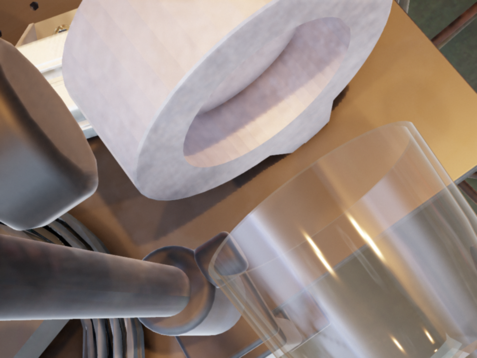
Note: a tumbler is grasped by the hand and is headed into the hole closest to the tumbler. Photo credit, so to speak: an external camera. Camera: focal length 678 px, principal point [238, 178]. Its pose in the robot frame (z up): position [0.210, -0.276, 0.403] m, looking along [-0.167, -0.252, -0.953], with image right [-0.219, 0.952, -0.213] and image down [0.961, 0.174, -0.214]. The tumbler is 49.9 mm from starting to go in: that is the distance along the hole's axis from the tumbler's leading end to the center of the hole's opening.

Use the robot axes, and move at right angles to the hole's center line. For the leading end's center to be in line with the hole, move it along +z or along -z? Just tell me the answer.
-z
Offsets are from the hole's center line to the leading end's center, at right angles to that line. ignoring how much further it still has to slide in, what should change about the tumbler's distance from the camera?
make it farther
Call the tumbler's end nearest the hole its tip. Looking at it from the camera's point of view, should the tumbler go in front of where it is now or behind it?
behind
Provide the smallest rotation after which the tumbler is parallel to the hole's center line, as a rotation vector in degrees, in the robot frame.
[-1, 1, 3]
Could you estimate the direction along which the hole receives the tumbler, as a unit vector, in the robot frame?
[-0.64, -0.77, 0.00]
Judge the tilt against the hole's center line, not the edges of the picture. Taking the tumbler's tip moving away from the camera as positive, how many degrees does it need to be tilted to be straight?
-2°
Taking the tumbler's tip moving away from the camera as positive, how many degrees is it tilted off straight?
2°
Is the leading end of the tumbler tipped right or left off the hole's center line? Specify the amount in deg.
Right, 3°
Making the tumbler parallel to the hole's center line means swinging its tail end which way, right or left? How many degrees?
Right, 3°
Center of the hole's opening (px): [269, 97]
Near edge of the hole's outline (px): [242, 62]
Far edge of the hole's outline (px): [288, 124]
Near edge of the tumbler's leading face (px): [288, 180]
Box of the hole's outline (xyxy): [183, 17, 350, 167]
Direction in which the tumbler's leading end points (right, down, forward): [-0.55, -0.77, 0.32]
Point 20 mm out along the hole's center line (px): [302, 136]
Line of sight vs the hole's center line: 69°
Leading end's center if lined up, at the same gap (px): [354, 197]
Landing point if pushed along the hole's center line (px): [219, 90]
